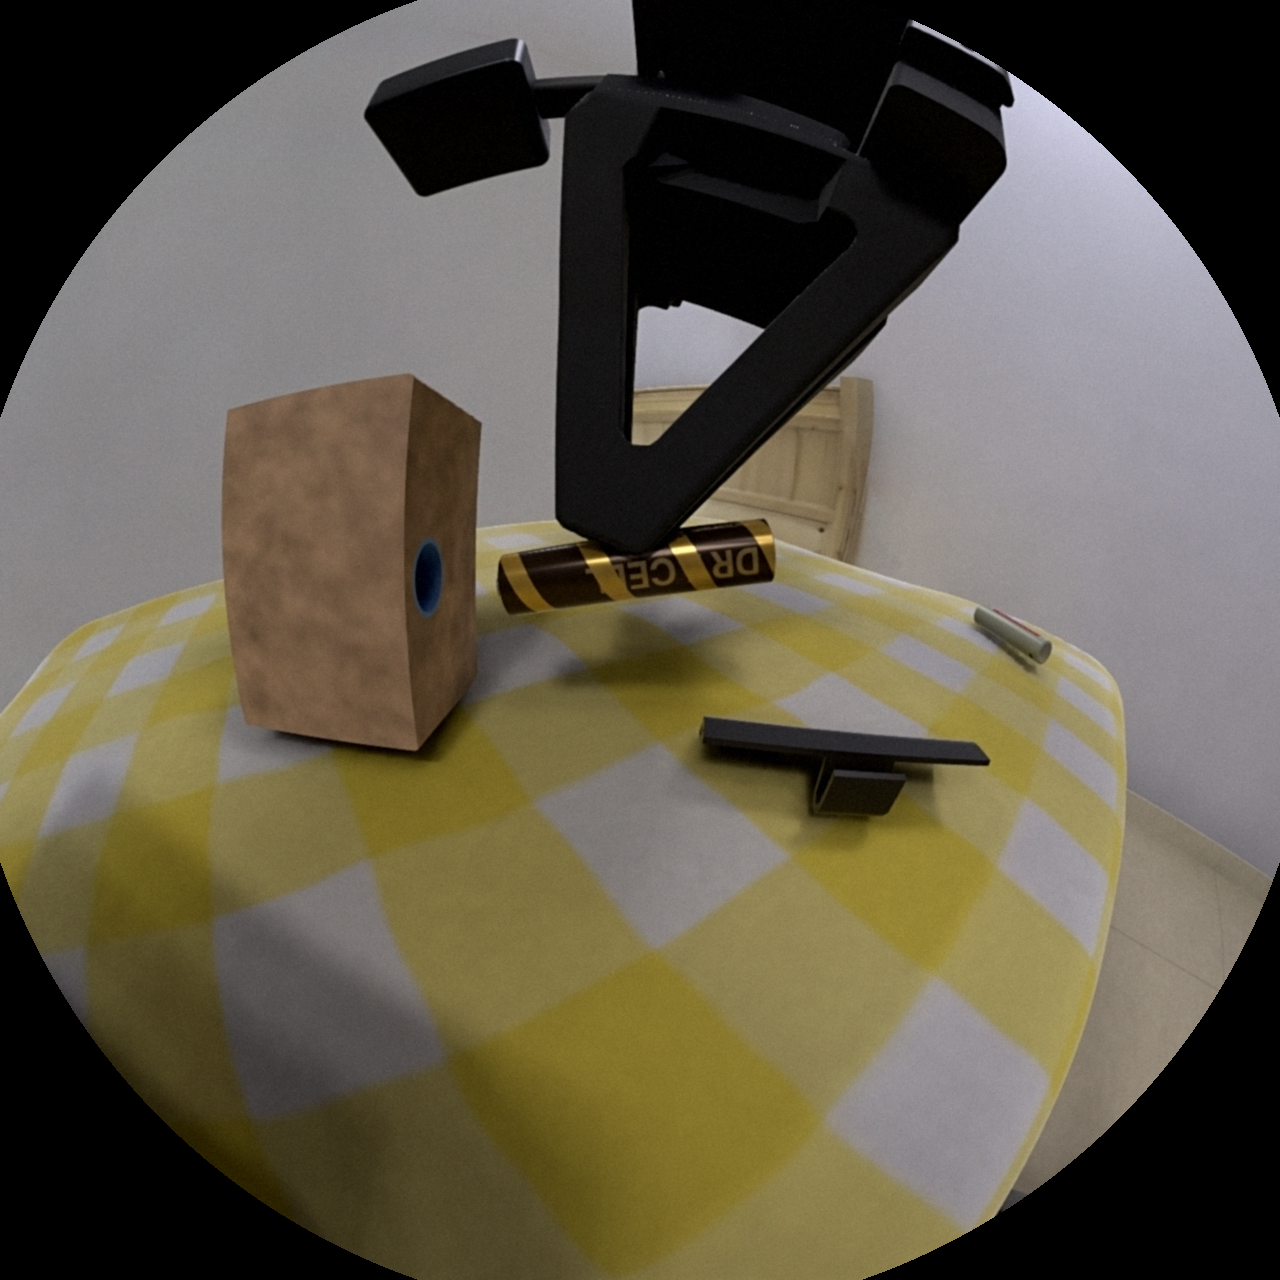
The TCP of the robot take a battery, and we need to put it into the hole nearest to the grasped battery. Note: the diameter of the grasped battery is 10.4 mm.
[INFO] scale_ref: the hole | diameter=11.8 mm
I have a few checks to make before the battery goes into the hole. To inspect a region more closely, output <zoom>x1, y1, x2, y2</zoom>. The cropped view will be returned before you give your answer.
<zoom>300, 320, 750, 770</zoom>
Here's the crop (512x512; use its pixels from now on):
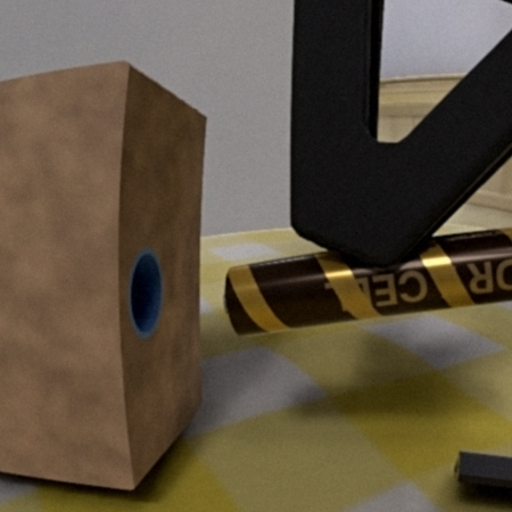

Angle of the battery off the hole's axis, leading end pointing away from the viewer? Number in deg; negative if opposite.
+6

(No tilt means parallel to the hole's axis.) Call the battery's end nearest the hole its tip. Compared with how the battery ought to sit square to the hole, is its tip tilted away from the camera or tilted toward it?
Away from the camera

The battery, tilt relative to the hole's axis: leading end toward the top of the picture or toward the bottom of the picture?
Down

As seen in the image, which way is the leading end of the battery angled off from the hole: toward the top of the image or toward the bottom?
bottom

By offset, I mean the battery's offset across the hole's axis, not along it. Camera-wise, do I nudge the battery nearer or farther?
nearer

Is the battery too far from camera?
Yes
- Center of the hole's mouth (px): [146, 293]
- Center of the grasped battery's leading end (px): [227, 303]
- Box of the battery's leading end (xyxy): [214, 270, 239, 337]
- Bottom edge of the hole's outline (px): [145, 333]
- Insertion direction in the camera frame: [-1.00, -0.05, -0.06]
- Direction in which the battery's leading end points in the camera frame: [-0.99, 0.13, 0.06]
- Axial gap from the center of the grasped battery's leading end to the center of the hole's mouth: 12.6 mm
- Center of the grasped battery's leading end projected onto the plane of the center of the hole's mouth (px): [149, 301]
